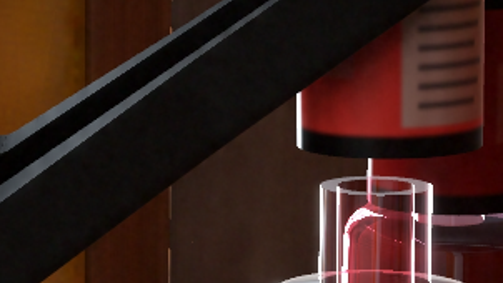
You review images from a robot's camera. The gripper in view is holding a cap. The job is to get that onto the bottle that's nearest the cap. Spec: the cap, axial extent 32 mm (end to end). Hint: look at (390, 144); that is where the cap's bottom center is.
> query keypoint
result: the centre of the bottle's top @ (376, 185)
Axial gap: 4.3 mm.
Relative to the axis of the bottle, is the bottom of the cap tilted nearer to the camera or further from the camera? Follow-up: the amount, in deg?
1° nearer

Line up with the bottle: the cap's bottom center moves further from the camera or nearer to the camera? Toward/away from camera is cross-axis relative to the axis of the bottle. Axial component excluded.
Nearer

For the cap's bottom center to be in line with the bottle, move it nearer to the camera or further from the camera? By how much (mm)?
3 mm nearer

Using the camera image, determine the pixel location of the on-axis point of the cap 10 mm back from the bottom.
(390, 59)

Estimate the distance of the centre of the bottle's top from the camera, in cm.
42.4 cm

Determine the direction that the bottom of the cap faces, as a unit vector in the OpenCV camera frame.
[0.01, 0.98, 0.19]

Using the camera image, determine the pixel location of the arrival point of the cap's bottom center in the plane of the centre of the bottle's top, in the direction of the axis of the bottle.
(389, 180)

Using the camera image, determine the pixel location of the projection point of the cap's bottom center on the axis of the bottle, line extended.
(376, 149)
